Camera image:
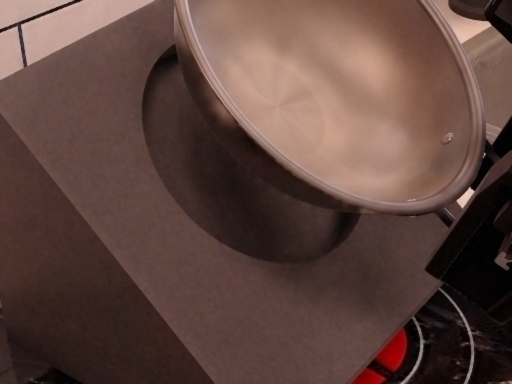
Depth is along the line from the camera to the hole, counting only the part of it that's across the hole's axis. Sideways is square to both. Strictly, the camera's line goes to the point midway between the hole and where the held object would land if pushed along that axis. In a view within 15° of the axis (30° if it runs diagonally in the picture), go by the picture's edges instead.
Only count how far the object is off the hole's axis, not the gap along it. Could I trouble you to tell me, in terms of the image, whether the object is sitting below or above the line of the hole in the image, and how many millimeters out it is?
Above, 4.3 mm

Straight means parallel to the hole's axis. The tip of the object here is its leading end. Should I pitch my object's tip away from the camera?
Yes.

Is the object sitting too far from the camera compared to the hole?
No

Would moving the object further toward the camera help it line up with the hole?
No
